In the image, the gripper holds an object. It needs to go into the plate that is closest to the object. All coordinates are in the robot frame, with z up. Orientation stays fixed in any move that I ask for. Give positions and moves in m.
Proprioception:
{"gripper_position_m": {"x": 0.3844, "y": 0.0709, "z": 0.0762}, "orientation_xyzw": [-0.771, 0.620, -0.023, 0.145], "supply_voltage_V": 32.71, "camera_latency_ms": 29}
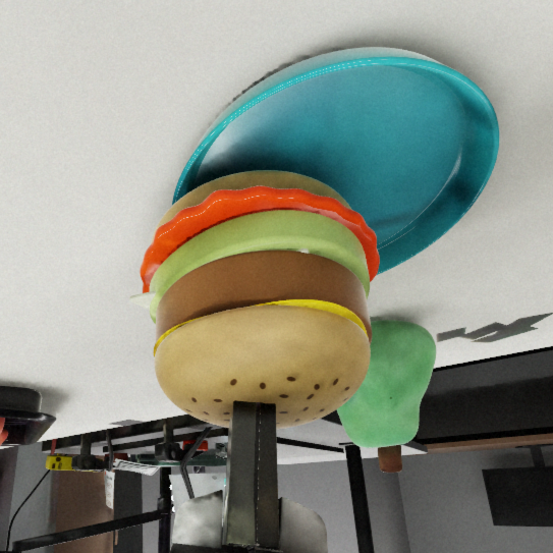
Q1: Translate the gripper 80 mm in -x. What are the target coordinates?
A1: {"x": 0.3044, "y": 0.0709, "z": 0.0762}
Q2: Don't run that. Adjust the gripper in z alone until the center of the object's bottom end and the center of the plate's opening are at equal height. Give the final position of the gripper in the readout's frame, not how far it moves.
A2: {"x": 0.3844, "y": 0.0709, "z": 0.0717}
